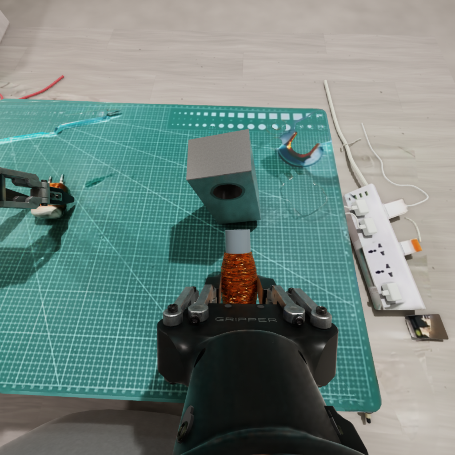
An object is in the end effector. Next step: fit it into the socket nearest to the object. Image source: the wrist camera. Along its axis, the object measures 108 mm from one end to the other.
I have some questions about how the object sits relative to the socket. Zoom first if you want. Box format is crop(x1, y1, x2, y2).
crop(130, 130, 310, 310)
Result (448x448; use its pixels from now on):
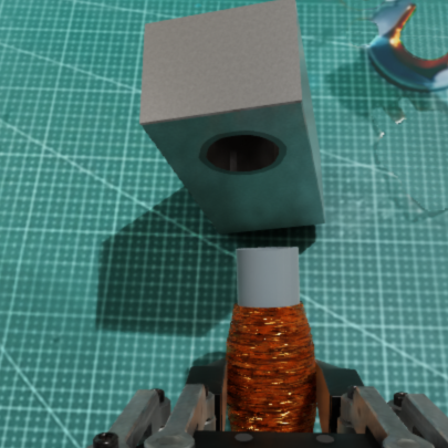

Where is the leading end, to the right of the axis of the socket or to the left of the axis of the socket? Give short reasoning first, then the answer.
Leading end at (266, 248), socket at (242, 154)
Gap along the axis ≈ 37.3 mm
Pushed straight in, it lands at (263, 164)
Its miss has a component of 20.7 px right
Scale that way ≈ 2.42 px/mm
Offset = 20.7 / 2.42 = 8.6 mm
Final answer: right

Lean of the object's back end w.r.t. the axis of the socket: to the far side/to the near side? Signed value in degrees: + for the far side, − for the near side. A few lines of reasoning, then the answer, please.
If it were straight, the object would be seen about 70° from end-on
It's seen about 92° from end-on
Its back end leans 92 - 70 = 22° to the far side, so its leading end points to the near side
Final answer: 22

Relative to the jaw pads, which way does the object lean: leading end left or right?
left

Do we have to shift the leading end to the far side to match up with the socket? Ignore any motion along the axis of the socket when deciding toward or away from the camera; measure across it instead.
no

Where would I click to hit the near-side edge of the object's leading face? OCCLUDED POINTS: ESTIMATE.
(267, 249)

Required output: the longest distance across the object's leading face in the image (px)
62 px

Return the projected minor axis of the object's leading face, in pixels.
2 px

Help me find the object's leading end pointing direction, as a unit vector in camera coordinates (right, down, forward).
[-0.03, -1.00, -0.02]

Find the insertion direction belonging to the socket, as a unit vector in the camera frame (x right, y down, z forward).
[-0.02, -0.94, 0.35]

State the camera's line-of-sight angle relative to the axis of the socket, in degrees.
60°

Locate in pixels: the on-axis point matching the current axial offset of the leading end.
(244, 240)
